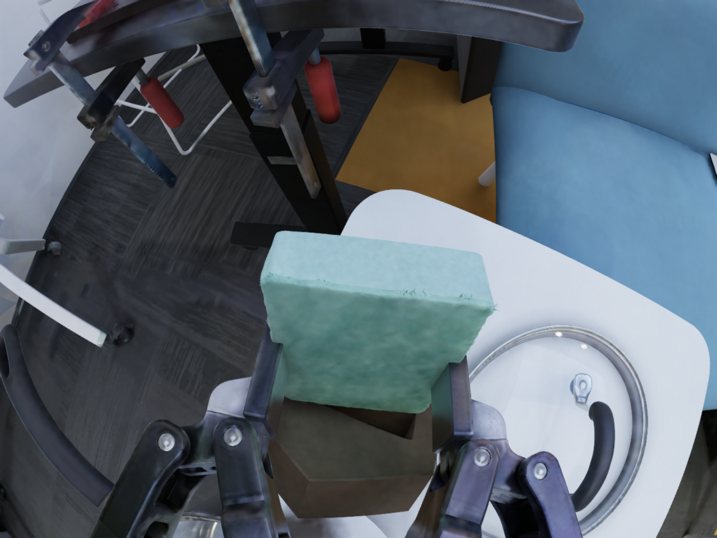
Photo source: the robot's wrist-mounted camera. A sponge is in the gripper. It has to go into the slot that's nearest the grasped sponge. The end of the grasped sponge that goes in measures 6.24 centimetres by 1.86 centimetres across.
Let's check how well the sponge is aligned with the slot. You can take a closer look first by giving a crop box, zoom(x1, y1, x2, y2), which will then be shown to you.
zoom(140, 200, 450, 510)
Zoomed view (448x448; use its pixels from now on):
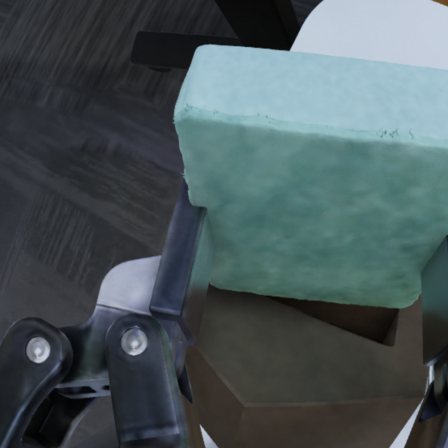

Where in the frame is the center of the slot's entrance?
(306, 293)

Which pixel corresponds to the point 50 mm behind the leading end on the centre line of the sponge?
(330, 191)

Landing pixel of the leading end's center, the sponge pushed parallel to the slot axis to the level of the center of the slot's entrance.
(303, 301)

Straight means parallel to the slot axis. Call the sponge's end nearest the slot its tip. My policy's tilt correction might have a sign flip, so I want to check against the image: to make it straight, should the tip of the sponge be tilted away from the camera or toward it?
The tip should be tilted toward the camera.

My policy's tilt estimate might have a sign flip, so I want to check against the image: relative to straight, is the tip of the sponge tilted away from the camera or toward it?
The tip is tilted away from the camera.

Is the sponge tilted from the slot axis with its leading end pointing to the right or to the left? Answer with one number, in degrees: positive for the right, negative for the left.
2

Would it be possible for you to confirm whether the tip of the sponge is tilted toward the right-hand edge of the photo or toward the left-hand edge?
It is tilted toward the right-hand edge.

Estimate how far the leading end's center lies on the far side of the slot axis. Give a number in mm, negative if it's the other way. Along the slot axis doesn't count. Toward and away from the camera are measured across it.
-5

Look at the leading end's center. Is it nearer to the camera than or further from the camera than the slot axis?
Nearer

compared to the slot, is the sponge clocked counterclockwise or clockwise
counterclockwise
